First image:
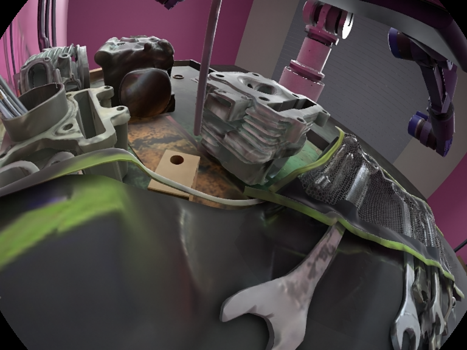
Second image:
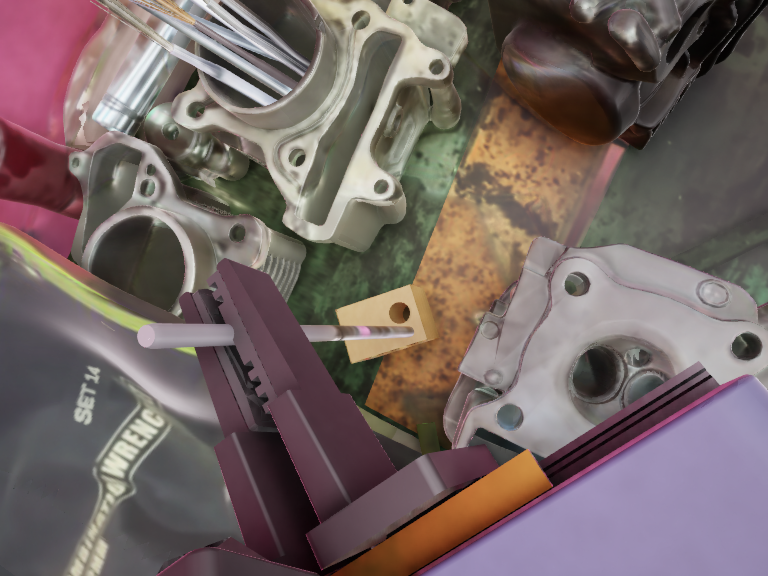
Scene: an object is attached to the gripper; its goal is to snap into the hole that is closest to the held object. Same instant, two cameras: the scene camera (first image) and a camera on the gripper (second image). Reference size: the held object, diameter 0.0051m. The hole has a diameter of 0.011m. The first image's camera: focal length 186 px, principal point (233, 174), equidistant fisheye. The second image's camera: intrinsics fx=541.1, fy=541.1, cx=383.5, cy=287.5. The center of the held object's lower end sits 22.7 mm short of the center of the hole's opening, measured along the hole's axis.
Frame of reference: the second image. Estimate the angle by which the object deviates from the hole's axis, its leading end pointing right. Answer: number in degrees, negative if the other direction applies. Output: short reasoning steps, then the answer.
Leading end at (409, 331)
50 mm back along its center line: (370, 332)
If it were straight, that would be at (382, 333)
The difference has a component of 12.5 px left
At about 2.57 px/mm, that's 12.5 / 2.57 = 4.9 mm
Its back end leans asin(4.9 / 50) = 6° that way, so its leading end points right
So: 6
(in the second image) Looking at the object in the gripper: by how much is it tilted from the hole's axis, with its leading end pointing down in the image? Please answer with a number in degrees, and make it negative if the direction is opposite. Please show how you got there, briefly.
Leading end at (409, 331)
50 mm back along its center line: (370, 332)
If it were straight, that would be at (382, 333)
The difference has a component of 1.2 px up in the image
At about 2.67 px/mm, that's 1.2 / 2.67 = 0.4 mm
Its back end leans asin(0.4 / 50) = 0° that way
So: 0
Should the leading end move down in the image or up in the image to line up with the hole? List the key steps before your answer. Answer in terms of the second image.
Leading end at (409, 331), hole at (399, 312)
Gap along the axis ≈ 22.7 mm
Pushed straight in, it lands at (418, 331)
Its miss has a component of 18.3 px down in the image
Scale that way ≈ 1.98 px/mm
Offset = 18.3 / 1.98 = 9.2 mm
So: up
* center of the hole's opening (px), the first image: (176, 159)
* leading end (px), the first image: (196, 134)
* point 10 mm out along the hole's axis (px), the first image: (177, 149)
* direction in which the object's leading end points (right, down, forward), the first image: [-0.20, 0.63, 0.75]
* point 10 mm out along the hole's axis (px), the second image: (395, 312)
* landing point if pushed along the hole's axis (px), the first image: (193, 157)
